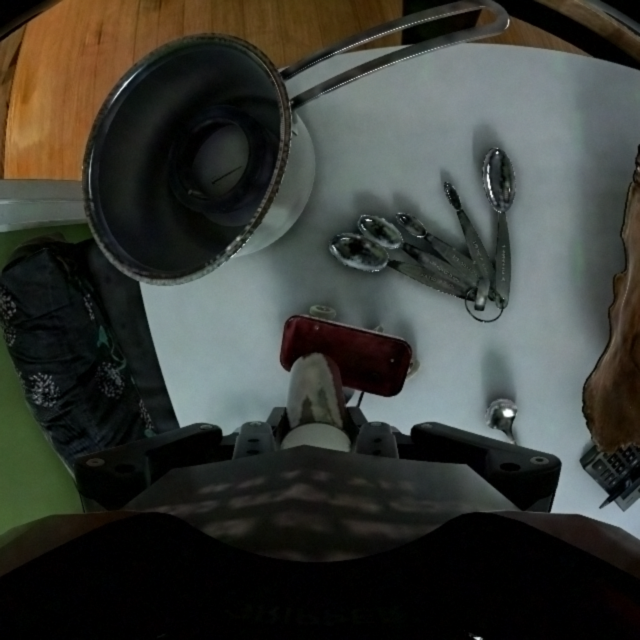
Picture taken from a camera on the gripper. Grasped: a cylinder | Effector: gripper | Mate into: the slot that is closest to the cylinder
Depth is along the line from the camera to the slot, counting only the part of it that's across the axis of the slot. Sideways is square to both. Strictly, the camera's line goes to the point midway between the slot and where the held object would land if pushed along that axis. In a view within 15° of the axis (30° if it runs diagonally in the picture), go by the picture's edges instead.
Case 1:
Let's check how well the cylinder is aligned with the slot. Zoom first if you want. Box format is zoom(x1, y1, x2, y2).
zoom(260, 290, 520, 550)
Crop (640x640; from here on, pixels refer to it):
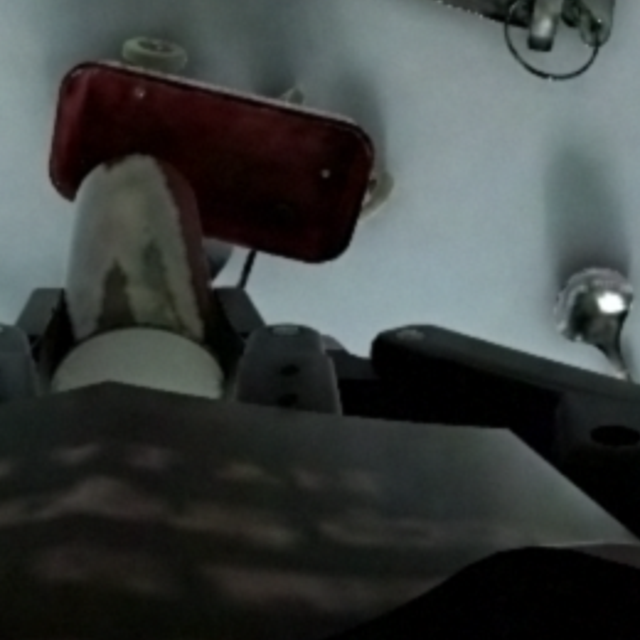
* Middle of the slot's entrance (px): (205, 167)
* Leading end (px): (135, 210)
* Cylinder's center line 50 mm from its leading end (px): (137, 309)
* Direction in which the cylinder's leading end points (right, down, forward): [-0.02, -0.26, 0.97]
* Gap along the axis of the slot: 34.2 mm
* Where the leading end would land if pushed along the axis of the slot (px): (161, 163)

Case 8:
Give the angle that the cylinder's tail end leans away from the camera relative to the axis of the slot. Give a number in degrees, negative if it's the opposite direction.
-6

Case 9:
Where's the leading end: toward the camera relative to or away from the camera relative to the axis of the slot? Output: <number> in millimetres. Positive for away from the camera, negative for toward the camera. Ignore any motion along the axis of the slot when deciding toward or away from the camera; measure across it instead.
5.3

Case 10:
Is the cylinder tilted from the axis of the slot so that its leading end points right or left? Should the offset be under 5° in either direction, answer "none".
Left

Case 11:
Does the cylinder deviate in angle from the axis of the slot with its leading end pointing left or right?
Left
